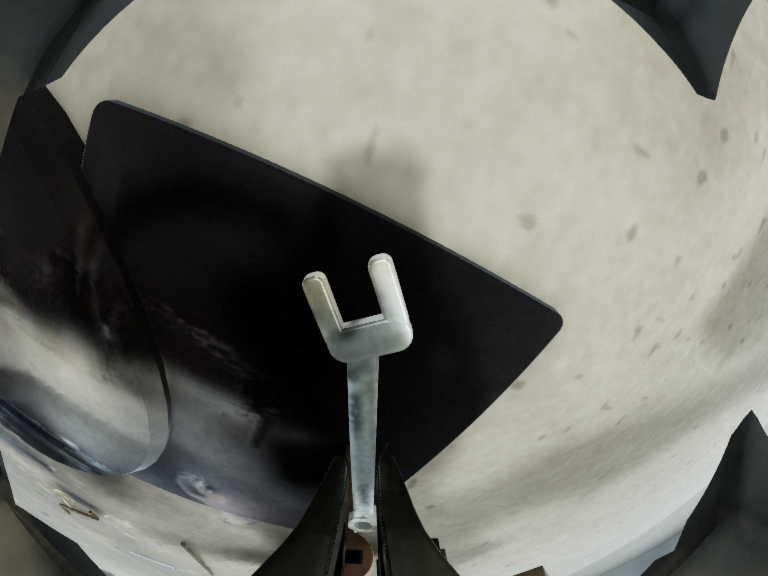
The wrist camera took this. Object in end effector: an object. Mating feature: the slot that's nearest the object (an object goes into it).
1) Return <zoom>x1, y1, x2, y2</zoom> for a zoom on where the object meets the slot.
<zoom>320, 456, 440, 576</zoom>
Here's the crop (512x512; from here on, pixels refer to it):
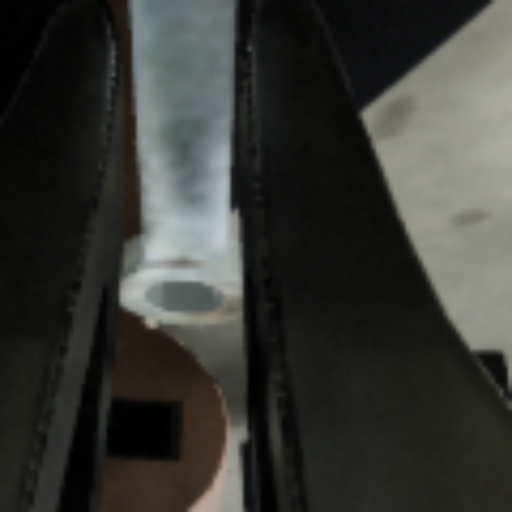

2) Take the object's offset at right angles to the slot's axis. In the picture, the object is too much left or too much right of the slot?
Too much right

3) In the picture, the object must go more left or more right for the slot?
More left

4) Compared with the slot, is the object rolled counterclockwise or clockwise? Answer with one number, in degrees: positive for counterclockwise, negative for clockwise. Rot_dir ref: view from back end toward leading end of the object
-0.1

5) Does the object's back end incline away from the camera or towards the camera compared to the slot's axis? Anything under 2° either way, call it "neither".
Away

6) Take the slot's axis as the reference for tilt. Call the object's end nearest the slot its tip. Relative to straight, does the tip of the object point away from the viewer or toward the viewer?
toward

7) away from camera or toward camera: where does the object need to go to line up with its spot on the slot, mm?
toward camera, 8.6 mm
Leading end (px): x=186, y=307
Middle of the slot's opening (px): x=96, y=426
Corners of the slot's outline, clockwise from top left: x=26, y=394, x=170, y=405, x=168, y=457, x=21, y=446
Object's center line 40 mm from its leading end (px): x=182, y=75
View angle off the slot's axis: 15.3°
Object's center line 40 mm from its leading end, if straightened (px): x=187, y=124
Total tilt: 6.1°
